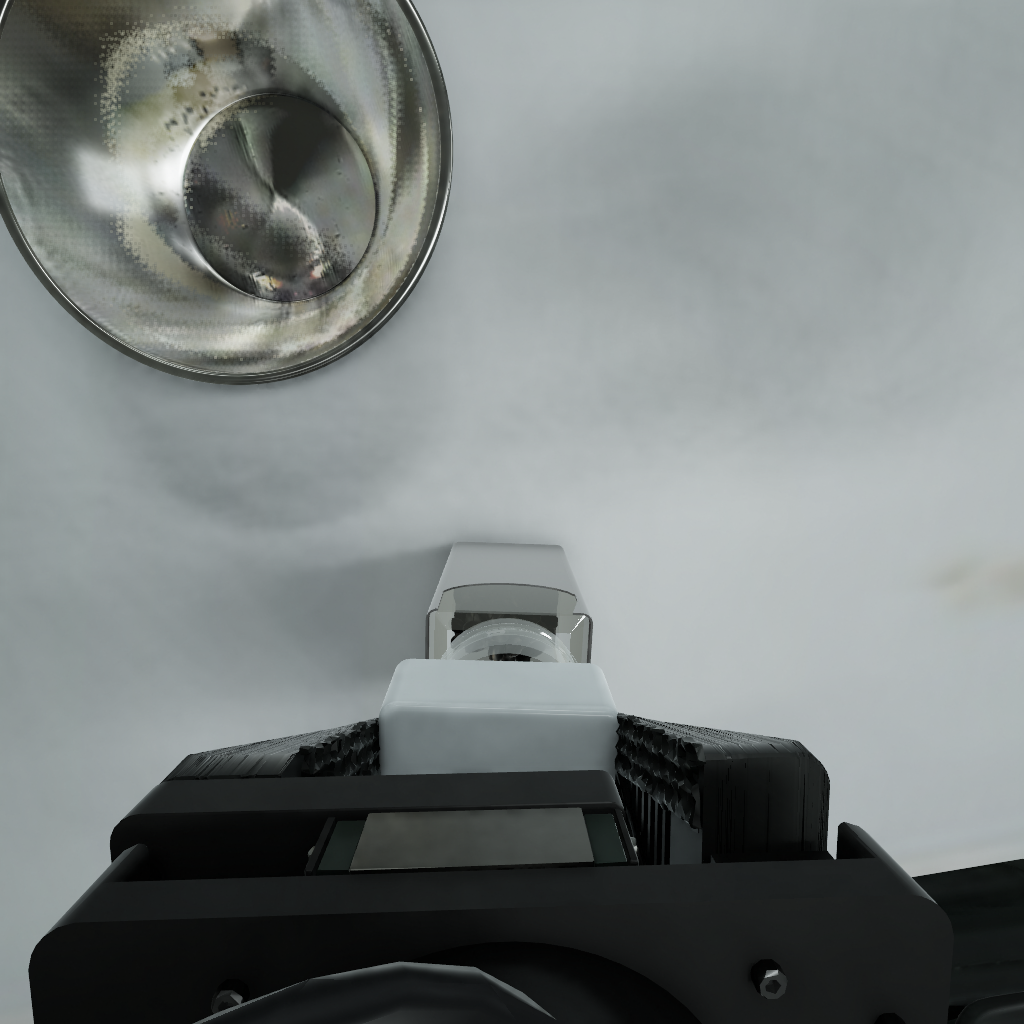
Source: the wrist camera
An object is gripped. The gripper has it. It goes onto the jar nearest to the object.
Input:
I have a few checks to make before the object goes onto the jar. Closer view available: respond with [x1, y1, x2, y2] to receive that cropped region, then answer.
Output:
[360, 560, 660, 860]
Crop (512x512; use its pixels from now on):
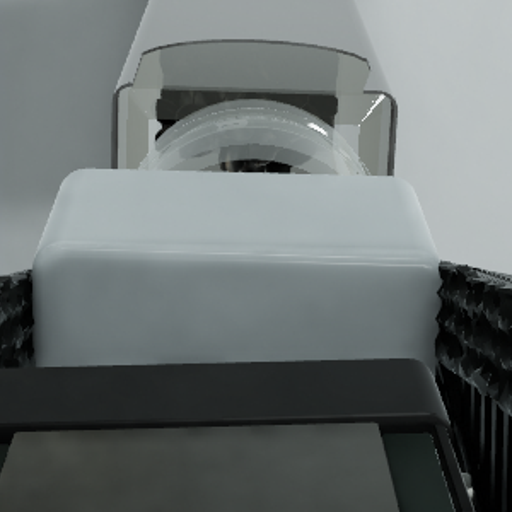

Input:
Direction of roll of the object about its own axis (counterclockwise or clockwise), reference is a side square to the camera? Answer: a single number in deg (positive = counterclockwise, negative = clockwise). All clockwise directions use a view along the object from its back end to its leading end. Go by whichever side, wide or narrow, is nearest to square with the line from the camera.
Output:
-1

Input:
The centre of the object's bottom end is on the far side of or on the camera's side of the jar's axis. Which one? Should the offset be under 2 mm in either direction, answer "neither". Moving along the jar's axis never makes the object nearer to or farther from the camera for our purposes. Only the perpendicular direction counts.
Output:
neither

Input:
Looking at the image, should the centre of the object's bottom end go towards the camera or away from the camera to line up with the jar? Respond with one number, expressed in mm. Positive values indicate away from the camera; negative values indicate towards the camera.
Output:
-0.7

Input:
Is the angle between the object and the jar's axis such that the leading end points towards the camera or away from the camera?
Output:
Towards

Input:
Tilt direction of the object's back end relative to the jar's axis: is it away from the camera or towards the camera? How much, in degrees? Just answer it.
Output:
Away, 2°

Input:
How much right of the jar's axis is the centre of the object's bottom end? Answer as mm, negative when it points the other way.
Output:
-2.9

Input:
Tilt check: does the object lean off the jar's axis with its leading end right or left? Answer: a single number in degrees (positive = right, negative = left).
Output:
-1

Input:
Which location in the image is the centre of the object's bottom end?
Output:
(234, 331)

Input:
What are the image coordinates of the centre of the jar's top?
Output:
(251, 273)

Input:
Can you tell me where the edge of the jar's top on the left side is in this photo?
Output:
(112, 272)

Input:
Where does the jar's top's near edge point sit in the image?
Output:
(252, 143)

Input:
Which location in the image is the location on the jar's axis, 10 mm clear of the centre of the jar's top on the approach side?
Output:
(251, 303)

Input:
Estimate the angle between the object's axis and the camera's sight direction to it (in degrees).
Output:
35°

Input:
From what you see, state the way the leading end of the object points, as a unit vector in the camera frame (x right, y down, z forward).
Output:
[-0.02, -0.21, 0.98]

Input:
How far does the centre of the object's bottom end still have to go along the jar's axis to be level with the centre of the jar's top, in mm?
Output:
17.3 mm

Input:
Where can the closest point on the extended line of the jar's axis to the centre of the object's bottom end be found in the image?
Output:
(251, 327)

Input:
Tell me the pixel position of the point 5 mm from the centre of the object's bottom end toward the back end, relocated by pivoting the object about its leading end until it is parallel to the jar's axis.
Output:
(233, 348)

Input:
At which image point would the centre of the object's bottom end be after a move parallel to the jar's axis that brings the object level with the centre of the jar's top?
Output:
(235, 276)
